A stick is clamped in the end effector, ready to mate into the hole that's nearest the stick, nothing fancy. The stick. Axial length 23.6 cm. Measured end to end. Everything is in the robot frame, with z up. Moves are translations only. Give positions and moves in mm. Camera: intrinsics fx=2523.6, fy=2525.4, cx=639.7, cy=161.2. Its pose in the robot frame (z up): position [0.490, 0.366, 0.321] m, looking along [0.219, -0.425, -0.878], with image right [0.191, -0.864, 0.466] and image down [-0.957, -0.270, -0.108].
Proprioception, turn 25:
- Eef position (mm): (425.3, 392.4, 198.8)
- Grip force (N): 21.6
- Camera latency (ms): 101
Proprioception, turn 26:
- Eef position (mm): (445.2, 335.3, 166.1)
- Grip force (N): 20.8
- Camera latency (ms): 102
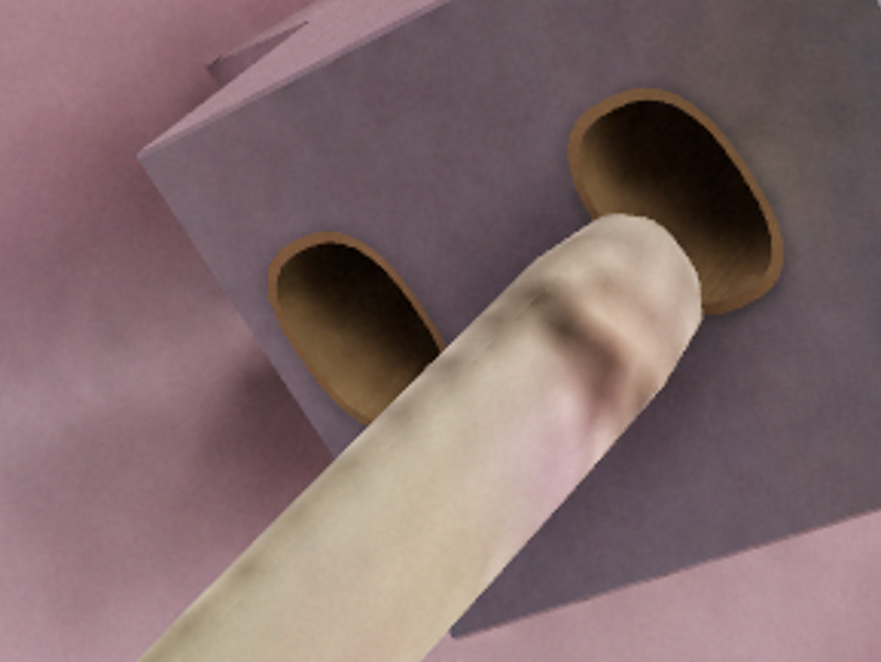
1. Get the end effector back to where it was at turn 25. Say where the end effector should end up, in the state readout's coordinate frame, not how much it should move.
(425.3, 392.4, 198.8)
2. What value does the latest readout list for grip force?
20.8 N
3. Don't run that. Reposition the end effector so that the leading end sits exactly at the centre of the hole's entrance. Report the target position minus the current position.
(4.5, 0.3, 1.1)
